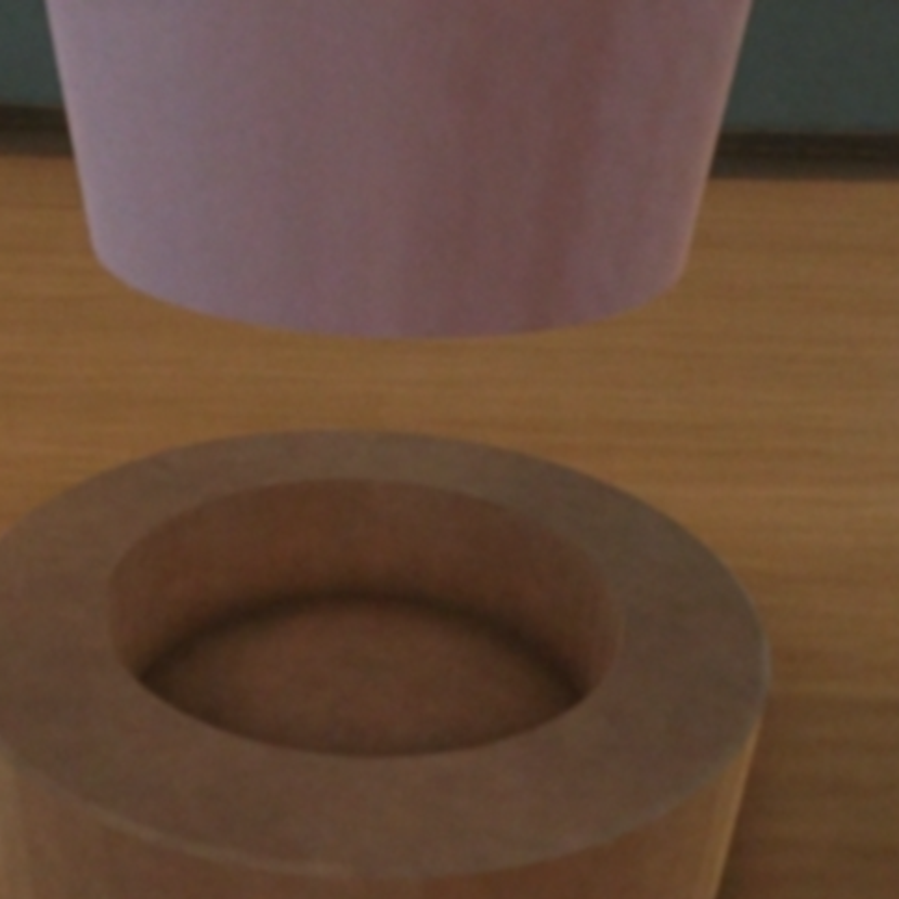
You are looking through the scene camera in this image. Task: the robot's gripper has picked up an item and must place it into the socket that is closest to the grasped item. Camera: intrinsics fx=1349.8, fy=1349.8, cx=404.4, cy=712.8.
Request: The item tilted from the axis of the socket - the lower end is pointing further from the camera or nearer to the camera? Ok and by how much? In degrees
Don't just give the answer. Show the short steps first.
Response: Lower end at [390, 237]
10 mm back along its center line: [394, 94]
If it were straight, that would be at [396, 94]
The difference has a component of 0.7 px further from the camera
At about 3.16 px/mm, that's 0.7 / 3.16 = 0.2 mm
Its back end leans asin(0.2 / 10) = 1° that way, so its lower end points nearer to the camera
Answer: nearer, 1°
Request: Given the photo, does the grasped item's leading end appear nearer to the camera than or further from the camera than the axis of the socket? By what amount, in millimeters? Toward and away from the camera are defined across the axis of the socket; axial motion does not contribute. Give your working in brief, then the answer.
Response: Lower end at [390, 237], socket at [365, 596]
Gap along the axis ≈ 34.5 mm
Pushed straight in, it lands at [373, 622]
Its miss has a component of 24.9 px nearer to the camera
Scale that way ≈ 5.78 px/mm
Offset = 24.9 / 5.78 = 4.3 mm
Answer: nearer, 4.3 mm
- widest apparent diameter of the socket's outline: 521 px
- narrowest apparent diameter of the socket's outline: 278 px
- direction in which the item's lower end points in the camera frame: [-0.04, 0.82, 0.57]
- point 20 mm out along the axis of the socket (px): [373, 394]
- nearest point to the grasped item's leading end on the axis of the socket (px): [380, 219]
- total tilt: 2°
